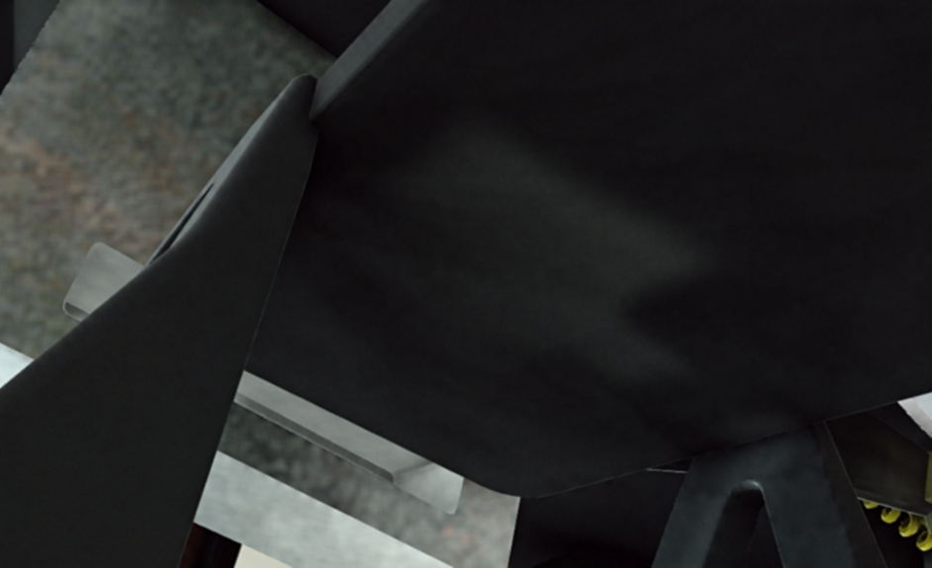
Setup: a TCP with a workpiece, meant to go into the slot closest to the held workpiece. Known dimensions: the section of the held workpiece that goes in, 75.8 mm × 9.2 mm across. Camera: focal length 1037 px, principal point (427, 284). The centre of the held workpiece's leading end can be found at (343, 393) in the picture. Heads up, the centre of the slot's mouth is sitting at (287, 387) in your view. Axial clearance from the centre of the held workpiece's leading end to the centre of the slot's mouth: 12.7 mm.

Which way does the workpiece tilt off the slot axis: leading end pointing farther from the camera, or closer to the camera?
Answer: farther

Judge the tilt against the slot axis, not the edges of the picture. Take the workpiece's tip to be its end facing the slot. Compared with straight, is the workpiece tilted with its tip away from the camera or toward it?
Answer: It's tilted with its tip away from the camera.

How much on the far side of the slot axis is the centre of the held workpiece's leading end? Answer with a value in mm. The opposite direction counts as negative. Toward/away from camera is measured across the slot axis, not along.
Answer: 0.8

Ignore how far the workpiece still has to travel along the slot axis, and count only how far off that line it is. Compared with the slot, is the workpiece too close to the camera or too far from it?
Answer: Too far
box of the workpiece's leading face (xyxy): [146, 276, 510, 498]
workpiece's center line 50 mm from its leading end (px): (523, 299)
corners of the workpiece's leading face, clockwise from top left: (168, 276), (510, 450), (499, 498), (146, 326)
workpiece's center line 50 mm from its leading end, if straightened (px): (549, 295)
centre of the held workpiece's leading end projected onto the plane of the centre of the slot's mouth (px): (304, 412)
